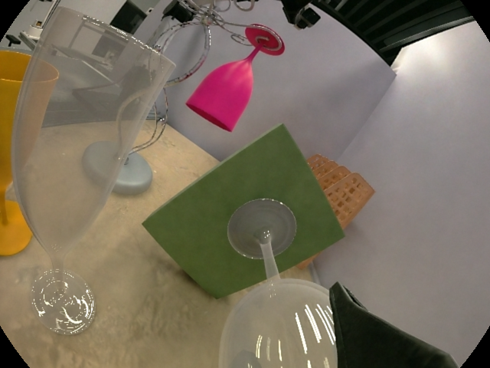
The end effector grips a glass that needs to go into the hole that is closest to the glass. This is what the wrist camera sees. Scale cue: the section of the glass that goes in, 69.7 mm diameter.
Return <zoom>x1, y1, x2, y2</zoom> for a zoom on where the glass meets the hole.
<zoom>160, 68, 460, 368</zoom>
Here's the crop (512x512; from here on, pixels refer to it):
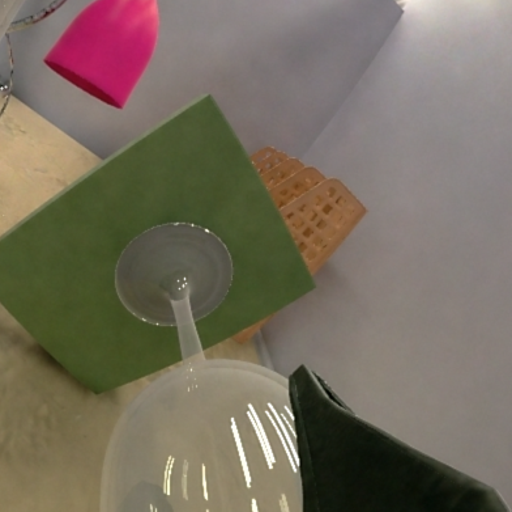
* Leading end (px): [174, 277]
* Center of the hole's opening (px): [175, 277]
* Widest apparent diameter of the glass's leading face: 118 px
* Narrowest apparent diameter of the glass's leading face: 100 px
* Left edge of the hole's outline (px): [118, 281]
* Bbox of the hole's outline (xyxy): [117, 223, 233, 322]
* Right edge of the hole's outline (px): [233, 271]
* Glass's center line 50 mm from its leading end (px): [187, 331]
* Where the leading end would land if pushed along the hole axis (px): [174, 271]
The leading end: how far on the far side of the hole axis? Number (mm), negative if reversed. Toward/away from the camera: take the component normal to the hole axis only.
-4.0
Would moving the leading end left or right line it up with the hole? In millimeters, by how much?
Right, 0.8 mm
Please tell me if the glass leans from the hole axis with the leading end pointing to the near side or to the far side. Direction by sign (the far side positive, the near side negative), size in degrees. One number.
1
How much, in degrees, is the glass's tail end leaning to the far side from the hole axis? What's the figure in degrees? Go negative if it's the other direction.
-1
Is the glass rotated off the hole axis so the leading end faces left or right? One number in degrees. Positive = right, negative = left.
-5
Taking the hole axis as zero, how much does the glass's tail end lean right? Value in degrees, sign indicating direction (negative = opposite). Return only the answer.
5
